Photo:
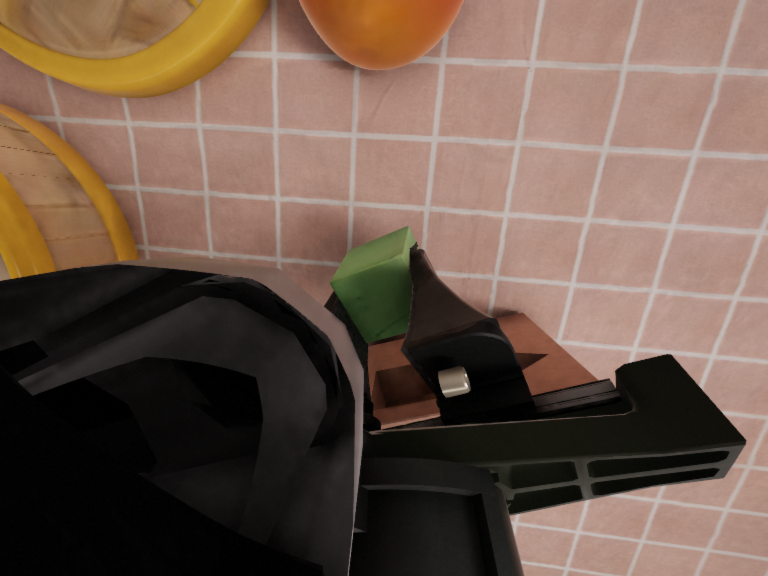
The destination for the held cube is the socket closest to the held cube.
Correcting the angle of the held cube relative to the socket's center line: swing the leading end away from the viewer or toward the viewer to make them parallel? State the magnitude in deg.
Toward, 13 degrees
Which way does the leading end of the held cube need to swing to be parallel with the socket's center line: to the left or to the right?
Left
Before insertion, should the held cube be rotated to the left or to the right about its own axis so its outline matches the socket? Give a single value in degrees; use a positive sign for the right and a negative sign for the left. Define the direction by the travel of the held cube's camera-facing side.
11
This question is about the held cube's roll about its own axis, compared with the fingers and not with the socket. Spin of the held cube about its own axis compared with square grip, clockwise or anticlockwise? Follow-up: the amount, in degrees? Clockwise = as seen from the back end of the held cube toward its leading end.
Clockwise, 4 degrees
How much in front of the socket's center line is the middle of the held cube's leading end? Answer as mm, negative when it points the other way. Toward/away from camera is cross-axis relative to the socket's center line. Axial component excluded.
-2
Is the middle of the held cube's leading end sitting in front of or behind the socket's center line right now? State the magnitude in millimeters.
Behind, 2 mm
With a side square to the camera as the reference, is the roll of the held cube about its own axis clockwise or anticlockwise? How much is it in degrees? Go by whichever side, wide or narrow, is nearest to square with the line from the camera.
Clockwise, 22 degrees
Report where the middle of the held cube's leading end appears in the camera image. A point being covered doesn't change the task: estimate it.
[402, 312]
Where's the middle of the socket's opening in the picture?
[405, 382]
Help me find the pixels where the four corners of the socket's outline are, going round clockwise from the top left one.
[376, 371], [437, 358], [444, 397], [367, 411]
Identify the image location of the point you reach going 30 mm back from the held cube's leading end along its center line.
[374, 261]
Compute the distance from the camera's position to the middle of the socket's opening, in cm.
16.1 cm
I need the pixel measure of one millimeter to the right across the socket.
2.0
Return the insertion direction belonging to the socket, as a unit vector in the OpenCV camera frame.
[0.26, 0.94, 0.22]
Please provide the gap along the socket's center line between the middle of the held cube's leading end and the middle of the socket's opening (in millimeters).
36 mm
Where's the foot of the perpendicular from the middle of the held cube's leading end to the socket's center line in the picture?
[387, 318]
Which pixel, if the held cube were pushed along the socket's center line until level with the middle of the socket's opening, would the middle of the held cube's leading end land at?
[420, 376]
